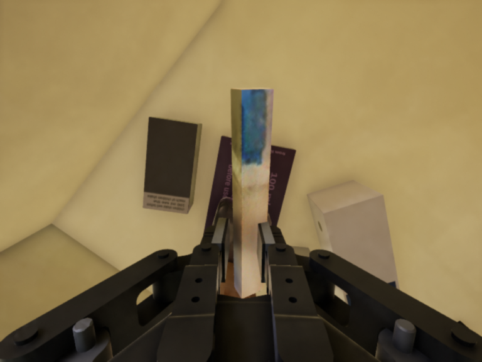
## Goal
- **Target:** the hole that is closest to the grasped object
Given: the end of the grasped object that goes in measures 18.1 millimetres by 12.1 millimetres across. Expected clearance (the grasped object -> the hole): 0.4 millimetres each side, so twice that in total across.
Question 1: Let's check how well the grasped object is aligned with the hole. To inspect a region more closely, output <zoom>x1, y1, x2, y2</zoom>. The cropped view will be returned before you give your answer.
<zoom>200, 200, 330, 330</zoom>
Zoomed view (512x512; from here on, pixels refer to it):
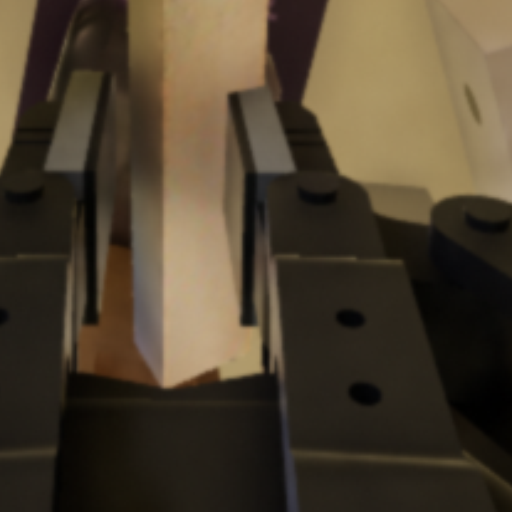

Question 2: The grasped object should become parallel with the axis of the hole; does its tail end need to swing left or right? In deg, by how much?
Right, 13°

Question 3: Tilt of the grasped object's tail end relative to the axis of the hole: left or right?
Left

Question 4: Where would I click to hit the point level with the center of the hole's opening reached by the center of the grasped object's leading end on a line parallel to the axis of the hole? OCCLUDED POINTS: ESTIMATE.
(184, 370)

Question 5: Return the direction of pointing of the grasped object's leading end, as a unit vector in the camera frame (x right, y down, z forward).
[0.00, 0.92, 0.40]

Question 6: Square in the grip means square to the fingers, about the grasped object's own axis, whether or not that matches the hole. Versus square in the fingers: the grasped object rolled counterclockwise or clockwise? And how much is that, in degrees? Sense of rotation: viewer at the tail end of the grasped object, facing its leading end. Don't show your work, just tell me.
Counterclockwise, 27°

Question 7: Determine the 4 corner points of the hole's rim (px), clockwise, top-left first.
(95, 350), (195, 372), (200, 426), (92, 403)

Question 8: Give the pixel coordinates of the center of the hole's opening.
(146, 387)

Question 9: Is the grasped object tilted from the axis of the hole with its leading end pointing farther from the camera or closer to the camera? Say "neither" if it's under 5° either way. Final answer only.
Farther

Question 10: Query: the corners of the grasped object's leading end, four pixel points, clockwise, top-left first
(132, 342), (217, 307), (251, 353), (162, 392)

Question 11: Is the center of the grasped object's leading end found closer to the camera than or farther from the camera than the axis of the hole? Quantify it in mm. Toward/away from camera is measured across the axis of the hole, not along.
Farther, 7.9 mm

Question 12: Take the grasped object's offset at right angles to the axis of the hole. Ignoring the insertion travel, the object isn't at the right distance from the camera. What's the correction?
Bring it closer to the camera.

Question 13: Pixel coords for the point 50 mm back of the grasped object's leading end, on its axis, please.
(195, 117)

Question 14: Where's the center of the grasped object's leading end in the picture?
(191, 347)

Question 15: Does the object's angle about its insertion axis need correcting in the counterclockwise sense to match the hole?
No.

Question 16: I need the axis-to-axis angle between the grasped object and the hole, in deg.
18°
